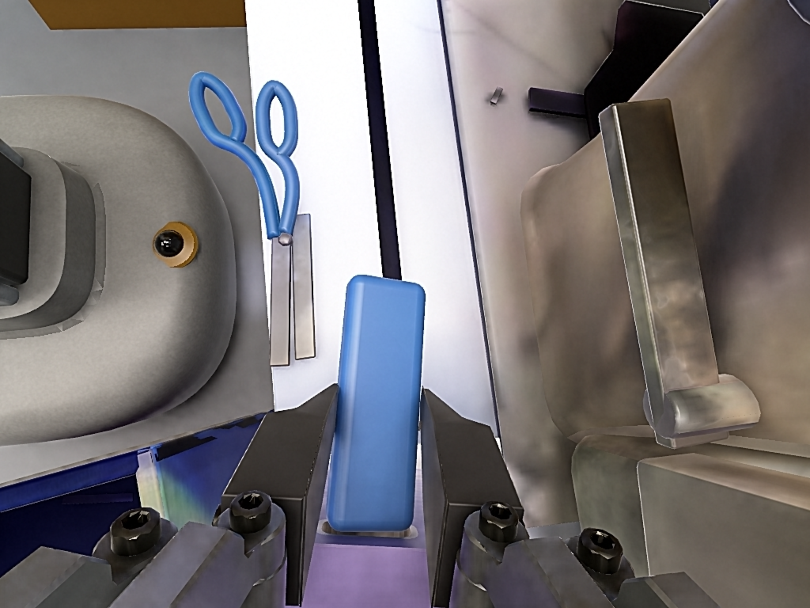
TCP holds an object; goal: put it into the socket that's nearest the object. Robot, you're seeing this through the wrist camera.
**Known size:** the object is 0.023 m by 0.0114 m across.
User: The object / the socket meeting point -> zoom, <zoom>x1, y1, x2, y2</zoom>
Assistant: <zoom>150, 150, 580, 580</zoom>
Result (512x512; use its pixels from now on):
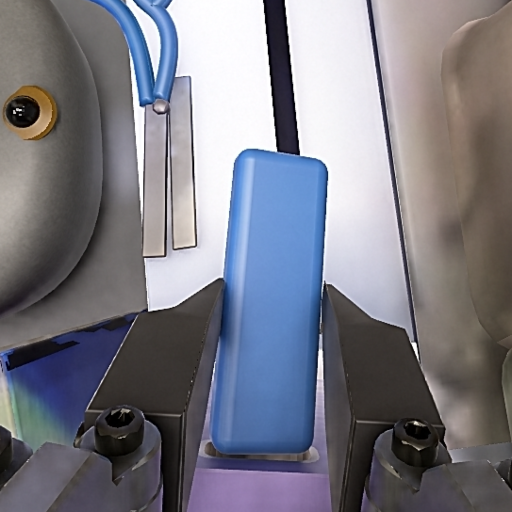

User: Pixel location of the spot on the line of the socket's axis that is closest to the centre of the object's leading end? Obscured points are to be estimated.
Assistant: [258, 449]

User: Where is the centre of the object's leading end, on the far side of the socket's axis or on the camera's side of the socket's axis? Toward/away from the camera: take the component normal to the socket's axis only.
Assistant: Camera's side

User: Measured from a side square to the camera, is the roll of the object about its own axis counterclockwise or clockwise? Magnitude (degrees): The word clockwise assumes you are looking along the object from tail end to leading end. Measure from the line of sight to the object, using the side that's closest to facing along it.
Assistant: 14° counterclockwise

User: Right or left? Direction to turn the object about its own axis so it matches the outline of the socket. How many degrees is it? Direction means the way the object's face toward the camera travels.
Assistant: 12° left

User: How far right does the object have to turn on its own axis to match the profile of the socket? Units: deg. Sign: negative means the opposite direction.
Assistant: -12

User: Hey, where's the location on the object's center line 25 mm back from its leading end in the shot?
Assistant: [269, 335]

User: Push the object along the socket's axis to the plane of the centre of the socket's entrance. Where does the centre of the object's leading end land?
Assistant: [260, 453]

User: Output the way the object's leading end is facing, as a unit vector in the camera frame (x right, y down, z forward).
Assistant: [-0.07, 0.98, -0.20]

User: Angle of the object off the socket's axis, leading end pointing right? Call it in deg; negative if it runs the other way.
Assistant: 0

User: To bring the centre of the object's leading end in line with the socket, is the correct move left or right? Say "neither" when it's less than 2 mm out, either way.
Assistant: neither

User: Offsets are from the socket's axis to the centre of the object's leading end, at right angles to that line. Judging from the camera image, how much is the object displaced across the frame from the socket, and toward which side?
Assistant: 1 mm toward the right

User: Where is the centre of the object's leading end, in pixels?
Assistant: [260, 451]

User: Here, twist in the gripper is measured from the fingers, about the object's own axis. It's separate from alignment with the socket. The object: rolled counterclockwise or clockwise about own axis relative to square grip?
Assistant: Counterclockwise

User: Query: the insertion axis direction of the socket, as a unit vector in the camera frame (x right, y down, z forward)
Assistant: [-0.08, 0.98, -0.18]

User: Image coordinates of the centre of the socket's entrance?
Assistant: [257, 450]

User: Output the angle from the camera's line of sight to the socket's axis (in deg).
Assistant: 74
